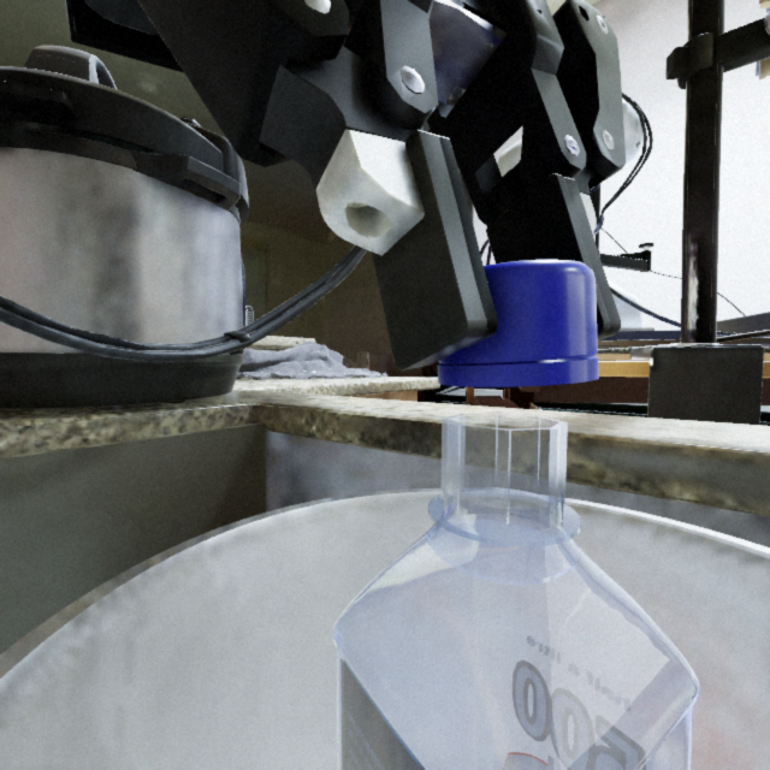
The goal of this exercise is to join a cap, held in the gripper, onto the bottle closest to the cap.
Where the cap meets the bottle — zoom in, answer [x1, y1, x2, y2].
[360, 200, 660, 500]
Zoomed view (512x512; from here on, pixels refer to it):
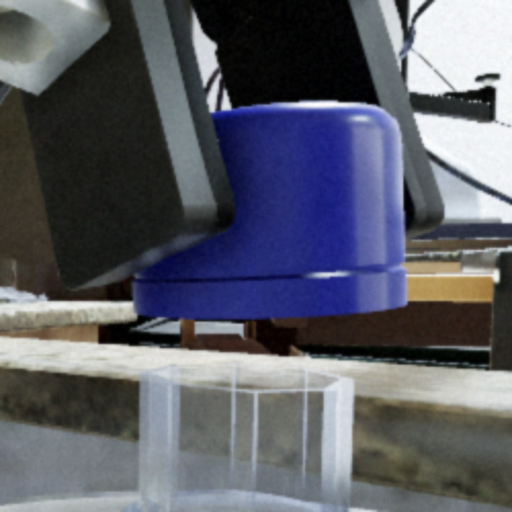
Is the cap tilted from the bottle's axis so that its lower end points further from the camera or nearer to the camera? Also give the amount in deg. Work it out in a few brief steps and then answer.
If it were straight, the cap would be seen about 88° from end-on
It's seen about 85° from end-on
Its rear end leans 88 - 85 = 3° nearer to the camera, so its lower end points further from the camera
Answer: further, 3°
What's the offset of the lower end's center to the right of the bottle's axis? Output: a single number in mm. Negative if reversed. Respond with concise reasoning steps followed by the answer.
Lower end at (262, 306), bottle at (243, 375)
Gap along the axis ≈ 8.9 mm
Pushed straight on, it lands at (260, 378)
Its miss has a component of 17.0 px to the right
Scale that way ≈ 8.29 px/mm
Offset = 17.0 / 8.29 = 2.1 mm
Answer: +2.1
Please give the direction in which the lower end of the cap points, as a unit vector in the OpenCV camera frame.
[0.06, 1.00, 0.08]
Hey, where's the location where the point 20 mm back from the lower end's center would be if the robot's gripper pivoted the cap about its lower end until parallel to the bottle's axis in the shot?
(264, 142)
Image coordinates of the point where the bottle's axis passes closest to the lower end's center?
(244, 305)
